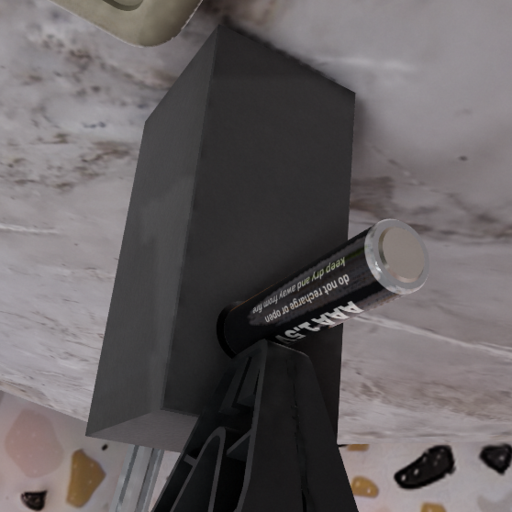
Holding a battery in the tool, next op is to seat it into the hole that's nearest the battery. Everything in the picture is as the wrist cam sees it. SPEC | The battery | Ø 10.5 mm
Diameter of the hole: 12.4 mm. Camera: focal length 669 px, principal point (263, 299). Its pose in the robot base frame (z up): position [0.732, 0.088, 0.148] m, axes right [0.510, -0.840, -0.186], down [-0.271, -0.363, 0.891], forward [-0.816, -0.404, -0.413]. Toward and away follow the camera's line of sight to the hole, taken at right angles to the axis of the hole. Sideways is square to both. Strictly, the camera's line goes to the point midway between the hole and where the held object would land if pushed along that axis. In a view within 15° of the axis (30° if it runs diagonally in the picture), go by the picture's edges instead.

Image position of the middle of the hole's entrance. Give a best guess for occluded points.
(245, 332)
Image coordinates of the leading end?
(244, 334)
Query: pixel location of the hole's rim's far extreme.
(269, 321)
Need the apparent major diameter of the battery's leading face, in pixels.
53
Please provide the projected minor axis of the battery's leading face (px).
45
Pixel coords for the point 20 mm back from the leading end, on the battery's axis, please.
(302, 304)
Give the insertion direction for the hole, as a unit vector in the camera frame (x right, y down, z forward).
[-0.51, 0.27, 0.82]
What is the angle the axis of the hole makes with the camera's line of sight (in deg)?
33
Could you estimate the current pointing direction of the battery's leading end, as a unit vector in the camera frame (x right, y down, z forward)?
[-0.50, 0.29, 0.82]
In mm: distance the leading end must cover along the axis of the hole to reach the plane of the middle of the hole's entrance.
2 mm
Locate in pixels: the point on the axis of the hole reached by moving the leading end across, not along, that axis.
(250, 330)
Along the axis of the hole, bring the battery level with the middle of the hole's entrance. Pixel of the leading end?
(239, 336)
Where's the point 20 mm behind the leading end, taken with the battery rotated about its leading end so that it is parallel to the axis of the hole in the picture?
(303, 306)
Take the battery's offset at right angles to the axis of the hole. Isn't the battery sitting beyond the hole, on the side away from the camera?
No
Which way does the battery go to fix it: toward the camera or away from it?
Away from the camera, 2 mm.
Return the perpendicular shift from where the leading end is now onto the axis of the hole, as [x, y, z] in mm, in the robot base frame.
[0.0, -1.0, -1.3]
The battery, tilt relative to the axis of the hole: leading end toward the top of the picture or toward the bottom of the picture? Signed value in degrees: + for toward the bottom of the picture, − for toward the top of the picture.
+1
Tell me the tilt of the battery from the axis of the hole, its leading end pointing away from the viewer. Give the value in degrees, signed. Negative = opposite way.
0
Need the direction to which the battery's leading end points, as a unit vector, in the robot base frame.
[-1.00, -0.02, 0.01]
